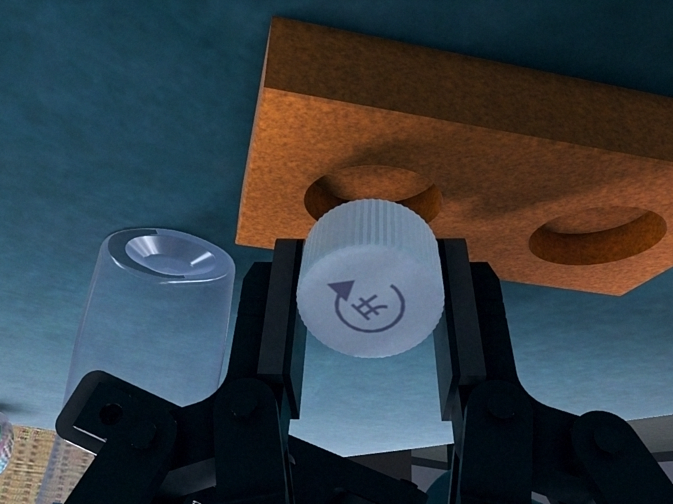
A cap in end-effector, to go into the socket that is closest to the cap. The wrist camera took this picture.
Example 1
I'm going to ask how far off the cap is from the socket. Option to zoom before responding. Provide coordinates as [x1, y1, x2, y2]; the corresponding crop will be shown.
[210, 20, 540, 350]
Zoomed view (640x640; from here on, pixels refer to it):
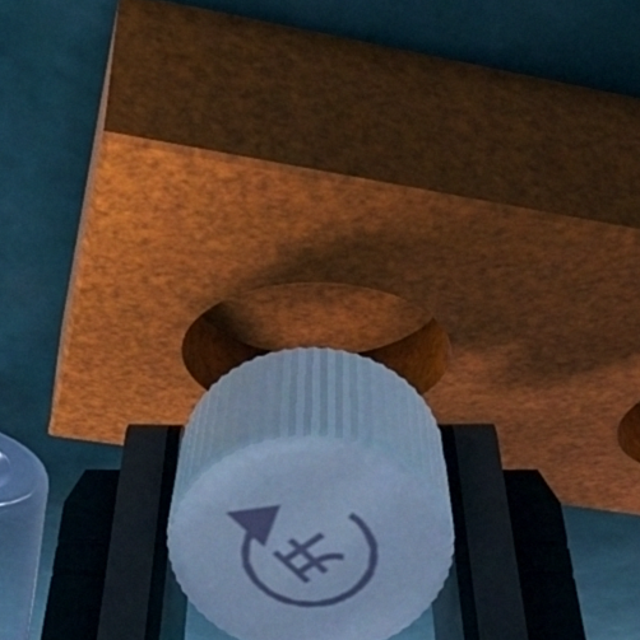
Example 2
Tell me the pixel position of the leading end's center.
(311, 460)
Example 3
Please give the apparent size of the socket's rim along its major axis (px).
269
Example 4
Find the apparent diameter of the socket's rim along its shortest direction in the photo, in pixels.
137
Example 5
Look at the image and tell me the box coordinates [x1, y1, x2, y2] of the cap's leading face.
[181, 345, 442, 562]
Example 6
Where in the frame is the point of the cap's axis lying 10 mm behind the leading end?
(310, 509)
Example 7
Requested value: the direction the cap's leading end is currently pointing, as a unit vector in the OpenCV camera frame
[0.06, -0.55, 0.83]
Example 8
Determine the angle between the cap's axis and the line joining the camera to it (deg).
34
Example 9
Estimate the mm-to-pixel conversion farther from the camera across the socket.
3.8
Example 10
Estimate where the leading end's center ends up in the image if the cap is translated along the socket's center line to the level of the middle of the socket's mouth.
(313, 323)
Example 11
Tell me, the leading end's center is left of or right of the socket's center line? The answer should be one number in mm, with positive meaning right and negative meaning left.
-0.3
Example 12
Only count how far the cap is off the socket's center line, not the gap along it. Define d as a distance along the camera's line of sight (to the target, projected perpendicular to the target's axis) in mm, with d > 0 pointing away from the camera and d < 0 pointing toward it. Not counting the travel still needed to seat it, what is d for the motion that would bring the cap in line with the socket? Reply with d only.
8.8
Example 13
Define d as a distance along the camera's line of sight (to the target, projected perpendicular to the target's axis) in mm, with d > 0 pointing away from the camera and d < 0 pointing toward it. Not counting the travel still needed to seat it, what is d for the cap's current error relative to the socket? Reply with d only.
-8.8
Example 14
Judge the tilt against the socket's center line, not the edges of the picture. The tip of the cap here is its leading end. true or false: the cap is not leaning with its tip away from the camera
false
